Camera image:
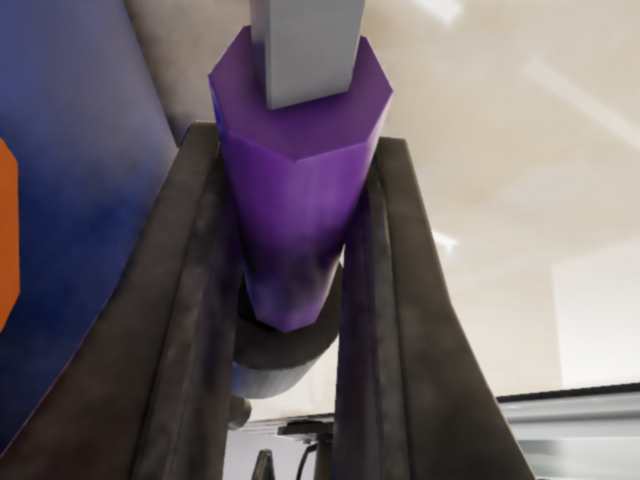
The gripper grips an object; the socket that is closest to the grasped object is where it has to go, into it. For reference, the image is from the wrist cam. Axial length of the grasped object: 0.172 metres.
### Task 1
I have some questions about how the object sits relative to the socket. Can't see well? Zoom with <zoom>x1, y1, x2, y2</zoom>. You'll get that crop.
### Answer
<zoom>150, 100, 440, 390</zoom>
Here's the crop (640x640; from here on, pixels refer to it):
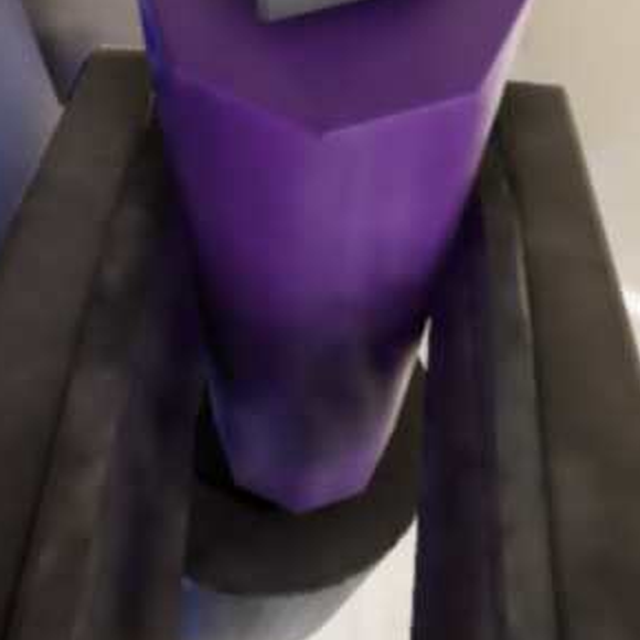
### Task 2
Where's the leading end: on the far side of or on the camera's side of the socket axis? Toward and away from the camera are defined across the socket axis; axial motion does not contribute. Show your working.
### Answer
Leading end at (303, 426), socket at (270, 418)
Gap along the axis ≈ 4.3 mm
Pushed straight in, it lands at (297, 442)
Its miss has a component of 13.3 px towards the camera
Scale that way ≈ 10.69 px/mm
Offset = 13.3 / 10.69 = 1.2 mm
Final answer: camera's side
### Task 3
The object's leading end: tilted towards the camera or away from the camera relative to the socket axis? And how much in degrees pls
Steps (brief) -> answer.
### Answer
Leading end at (303, 426)
50 mm back along its center line: (325, 107)
If it were straight, that would be at (441, 79)
The difference has a component of 60.3 px towards the camera
At about 17.95 px/mm, that's 60.3 / 17.95 = 3.4 mm
Its back end leans asin(3.4 / 50) = 4° that way, so its leading end points away from the camera
Final answer: away, 4 degrees
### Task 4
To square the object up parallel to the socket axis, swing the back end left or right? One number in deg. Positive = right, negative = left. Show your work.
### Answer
Leading end at (303, 426)
50 mm back along its center line: (325, 107)
If it were straight, that would be at (441, 79)
The difference has a component of 99.8 px left
At about 22.13 px/mm, that's 99.8 / 22.13 = 4.5 mm
Its back end leans asin(4.5 / 50) = 5° that way, so its leading end points right
Final answer: 5
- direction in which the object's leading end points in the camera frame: [-0.08, 0.38, 0.92]
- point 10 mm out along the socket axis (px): (282, 379)
